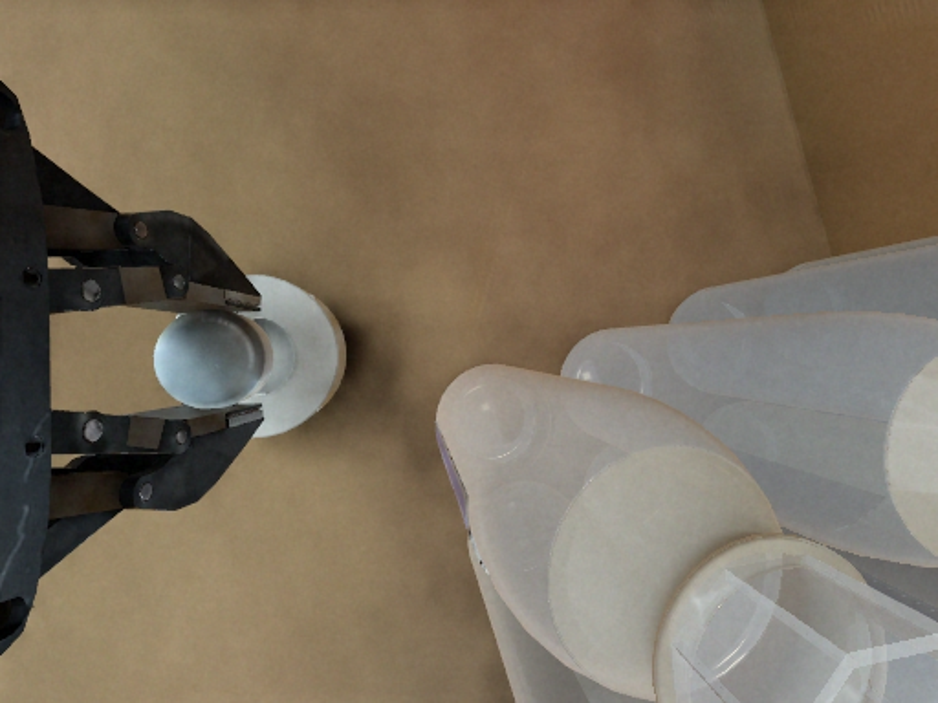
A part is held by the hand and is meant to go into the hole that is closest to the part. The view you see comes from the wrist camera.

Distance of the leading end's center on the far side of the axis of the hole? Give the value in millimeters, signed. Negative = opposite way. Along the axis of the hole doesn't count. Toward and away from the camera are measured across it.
-1

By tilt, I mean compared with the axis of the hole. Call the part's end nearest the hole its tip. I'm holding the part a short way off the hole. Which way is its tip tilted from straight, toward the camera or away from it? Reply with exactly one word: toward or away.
away

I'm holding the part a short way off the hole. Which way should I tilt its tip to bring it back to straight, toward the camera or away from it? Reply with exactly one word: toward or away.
toward
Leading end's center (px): (224, 358)
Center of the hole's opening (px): (254, 356)
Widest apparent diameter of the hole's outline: 84 px
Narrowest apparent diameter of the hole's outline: 79 px
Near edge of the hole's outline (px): (295, 353)
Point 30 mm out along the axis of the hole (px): (226, 358)
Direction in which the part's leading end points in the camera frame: [-0.25, 0.00, 0.97]
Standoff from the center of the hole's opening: 35 mm
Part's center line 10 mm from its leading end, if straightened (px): (212, 359)
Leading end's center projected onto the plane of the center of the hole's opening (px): (256, 355)
